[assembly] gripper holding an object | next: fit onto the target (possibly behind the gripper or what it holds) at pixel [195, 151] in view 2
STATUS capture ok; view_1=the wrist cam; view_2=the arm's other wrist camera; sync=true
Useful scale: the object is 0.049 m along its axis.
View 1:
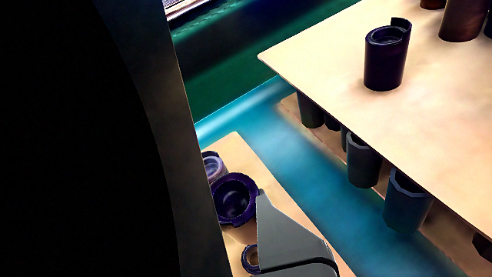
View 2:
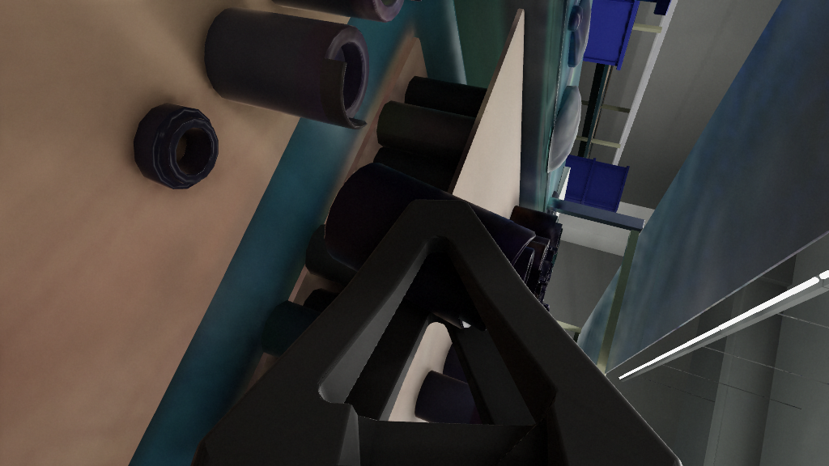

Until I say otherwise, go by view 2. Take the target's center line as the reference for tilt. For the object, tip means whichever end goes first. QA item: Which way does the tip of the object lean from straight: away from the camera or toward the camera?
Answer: The tip leans 5° away from the camera.

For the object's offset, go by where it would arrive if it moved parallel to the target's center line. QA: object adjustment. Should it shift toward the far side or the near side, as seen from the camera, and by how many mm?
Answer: Near side, 10 mm

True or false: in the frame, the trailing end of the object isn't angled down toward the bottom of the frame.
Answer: False

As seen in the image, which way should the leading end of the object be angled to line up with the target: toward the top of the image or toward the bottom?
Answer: bottom

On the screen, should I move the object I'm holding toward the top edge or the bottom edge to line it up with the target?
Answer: top
